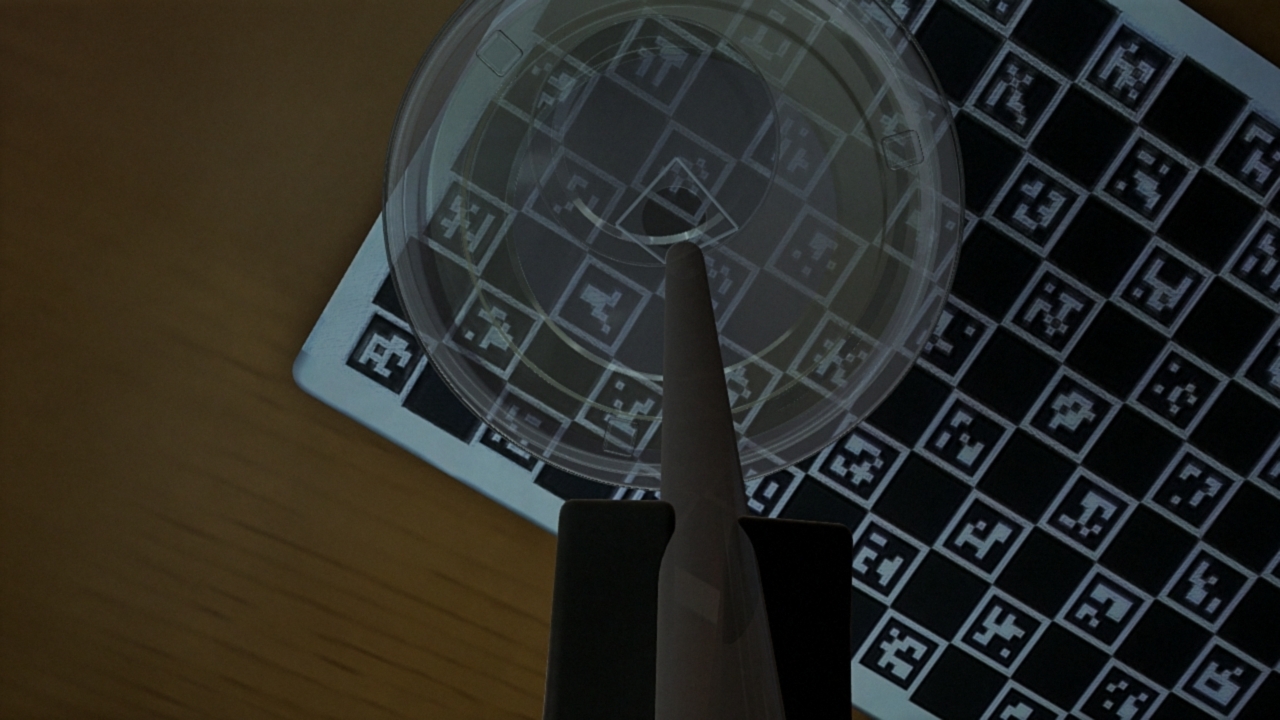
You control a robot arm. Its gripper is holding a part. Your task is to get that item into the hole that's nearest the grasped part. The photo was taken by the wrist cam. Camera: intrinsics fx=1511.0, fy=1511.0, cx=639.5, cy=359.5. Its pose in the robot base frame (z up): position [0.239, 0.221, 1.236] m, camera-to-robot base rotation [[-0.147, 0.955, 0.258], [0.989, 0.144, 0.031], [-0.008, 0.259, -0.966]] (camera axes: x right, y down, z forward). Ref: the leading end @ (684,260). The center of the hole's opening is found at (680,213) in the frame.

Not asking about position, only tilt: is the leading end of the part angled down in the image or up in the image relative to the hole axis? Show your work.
Leading end at (684,260)
50 mm back along its center line: (688,311)
If it were straight, that would be at (693,341)
The difference has a component of 28.9 px up in the image
At about 8.06 px/mm, that's 28.9 / 8.06 = 3.6 mm
Its rear end leans asin(3.6 / 50) = 4° that way, so its leading end points down in the image
Final answer: Down

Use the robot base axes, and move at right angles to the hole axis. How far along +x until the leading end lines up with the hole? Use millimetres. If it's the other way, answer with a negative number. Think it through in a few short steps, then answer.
Move right ≈ -0.1 mm, along [-0.15, 0.99, 0.00]
Move down in the image ≈ -2.0 mm, along [0.99, 0.15, 0.00]
x: -0.1 × -0.15 + -2.0 × 0.99 = -2.0 mm
Final answer: -2.0

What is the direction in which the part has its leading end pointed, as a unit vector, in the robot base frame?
[0.07, 0.02, -1.00]

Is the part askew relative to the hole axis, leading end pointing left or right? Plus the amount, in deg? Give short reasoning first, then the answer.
Leading end at (684,260)
50 mm back along its center line: (688,311)
If it were straight, that would be at (693,341)
The difference has a component of 5.1 px left
At about 8.3 px/mm, that's 5.1 / 8.3 = 0.6 mm
Its rear end leans asin(0.6 / 50) = 1° that way, so its leading end points right
Final answer: 1° right

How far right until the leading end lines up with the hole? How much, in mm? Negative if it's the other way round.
-0.1

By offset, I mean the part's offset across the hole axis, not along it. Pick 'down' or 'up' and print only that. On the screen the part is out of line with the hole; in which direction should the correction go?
up

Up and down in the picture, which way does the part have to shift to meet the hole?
Up

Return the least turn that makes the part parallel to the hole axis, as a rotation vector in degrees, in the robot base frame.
[-1, 4, 0]

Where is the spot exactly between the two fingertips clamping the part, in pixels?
(696,592)

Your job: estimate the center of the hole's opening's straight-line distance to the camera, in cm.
26.2 cm

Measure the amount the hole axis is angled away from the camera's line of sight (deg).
10

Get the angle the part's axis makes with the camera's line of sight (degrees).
7

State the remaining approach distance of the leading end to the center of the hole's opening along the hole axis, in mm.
Can't tell exactly from nearly end-on: probably 26 to 53 mm. A side view would settle it.

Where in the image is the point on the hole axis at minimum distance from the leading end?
(684,247)

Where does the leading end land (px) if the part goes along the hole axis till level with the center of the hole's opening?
(681,224)
